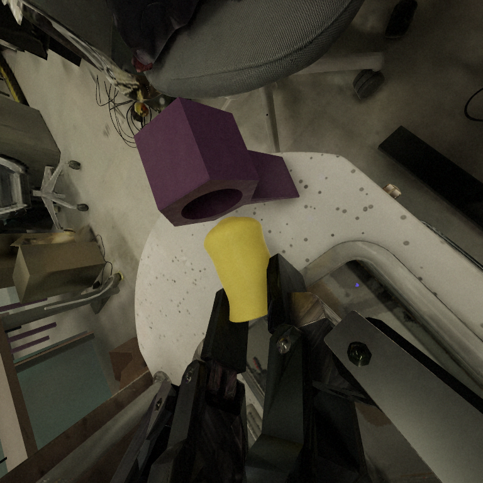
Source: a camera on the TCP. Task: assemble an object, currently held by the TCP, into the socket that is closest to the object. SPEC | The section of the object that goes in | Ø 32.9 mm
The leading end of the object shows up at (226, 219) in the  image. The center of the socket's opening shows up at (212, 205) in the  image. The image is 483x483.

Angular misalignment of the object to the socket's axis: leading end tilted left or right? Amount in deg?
Left, 0.4°

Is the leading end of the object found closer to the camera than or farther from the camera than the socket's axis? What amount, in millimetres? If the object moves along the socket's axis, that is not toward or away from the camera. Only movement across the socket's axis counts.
Farther, 0.4 mm

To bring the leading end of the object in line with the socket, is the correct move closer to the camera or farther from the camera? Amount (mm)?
Closer, 0.4 mm

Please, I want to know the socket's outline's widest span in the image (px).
64 px

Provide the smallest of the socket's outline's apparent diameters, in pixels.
23 px

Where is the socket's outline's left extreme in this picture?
(182, 216)

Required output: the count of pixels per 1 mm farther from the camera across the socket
0.7

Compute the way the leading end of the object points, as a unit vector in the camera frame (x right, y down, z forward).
[-0.37, -0.92, 0.12]

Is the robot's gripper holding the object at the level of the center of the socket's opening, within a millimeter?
No

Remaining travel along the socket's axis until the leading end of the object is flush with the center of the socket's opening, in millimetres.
9.8 mm

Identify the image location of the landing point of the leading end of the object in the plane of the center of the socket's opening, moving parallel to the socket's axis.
(220, 203)

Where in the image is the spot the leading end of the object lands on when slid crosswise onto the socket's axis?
(219, 221)
